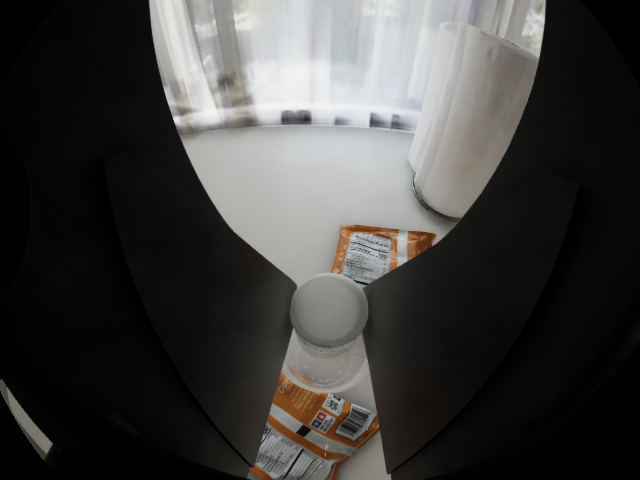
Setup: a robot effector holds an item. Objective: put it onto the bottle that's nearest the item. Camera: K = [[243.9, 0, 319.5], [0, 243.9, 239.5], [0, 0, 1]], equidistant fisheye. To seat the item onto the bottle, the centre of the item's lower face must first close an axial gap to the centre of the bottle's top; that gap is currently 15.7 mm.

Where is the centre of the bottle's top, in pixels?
[327, 327]

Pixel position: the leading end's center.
[328, 317]

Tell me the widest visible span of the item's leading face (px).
70 px

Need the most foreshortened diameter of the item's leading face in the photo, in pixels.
67 px

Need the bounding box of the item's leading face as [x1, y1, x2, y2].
[293, 285, 363, 352]

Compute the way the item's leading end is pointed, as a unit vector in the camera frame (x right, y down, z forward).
[0.01, 0.52, 0.85]

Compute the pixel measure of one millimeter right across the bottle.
2.2

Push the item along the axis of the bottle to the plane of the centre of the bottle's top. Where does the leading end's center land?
[327, 326]

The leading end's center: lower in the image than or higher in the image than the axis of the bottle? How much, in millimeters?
higher, 0.6 mm

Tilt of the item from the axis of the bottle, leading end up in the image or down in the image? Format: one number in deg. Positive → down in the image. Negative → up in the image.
-1.6

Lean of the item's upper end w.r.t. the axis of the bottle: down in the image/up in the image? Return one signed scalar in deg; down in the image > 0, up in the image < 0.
+1.6

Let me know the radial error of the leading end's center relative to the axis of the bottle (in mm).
0.6 mm
